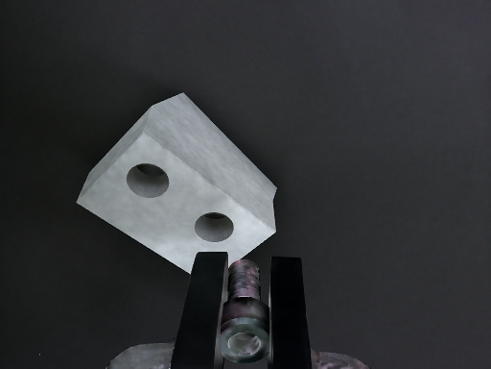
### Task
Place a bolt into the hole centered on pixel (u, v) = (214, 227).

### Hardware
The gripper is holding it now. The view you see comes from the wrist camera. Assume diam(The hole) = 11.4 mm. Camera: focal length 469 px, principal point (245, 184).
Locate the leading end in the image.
(243, 272)
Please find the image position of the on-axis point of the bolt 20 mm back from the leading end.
(244, 331)
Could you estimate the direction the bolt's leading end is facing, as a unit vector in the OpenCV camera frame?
[-0.01, -0.46, 0.89]
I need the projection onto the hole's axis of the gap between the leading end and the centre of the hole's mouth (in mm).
22 mm
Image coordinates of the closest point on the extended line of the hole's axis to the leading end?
(211, 284)
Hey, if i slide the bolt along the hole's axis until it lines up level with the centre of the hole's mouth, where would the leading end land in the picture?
(242, 216)
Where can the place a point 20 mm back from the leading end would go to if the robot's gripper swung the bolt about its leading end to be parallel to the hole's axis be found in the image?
(245, 340)
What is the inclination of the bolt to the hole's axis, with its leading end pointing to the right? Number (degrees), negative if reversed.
1
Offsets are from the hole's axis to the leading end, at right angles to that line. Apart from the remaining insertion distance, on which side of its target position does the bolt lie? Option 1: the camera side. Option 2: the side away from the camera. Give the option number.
1
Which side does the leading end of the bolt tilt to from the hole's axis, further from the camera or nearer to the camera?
Further
